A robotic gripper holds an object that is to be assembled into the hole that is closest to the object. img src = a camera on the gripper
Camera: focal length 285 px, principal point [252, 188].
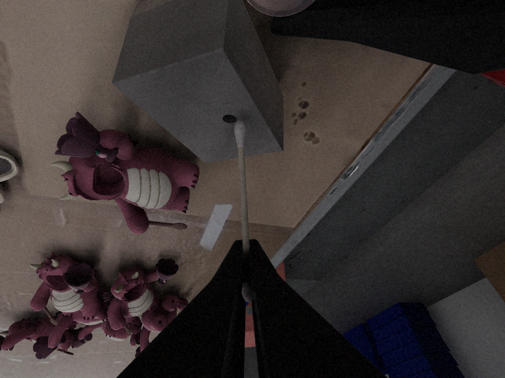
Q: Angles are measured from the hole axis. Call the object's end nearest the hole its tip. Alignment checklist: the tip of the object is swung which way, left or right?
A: left
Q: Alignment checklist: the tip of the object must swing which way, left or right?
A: right
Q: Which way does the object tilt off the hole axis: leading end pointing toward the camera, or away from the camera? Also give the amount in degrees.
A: toward, 1 degree
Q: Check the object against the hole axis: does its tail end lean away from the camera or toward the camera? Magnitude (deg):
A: away, 1 degree
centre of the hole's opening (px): [229, 119]
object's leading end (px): [239, 119]
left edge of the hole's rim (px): [222, 118]
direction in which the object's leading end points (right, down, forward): [-0.06, -0.93, 0.35]
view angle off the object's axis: 55 degrees
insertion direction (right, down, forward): [0.04, -0.93, 0.38]
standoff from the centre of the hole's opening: 1.2 mm
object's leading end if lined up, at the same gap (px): [229, 121]
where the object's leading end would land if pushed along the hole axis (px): [239, 117]
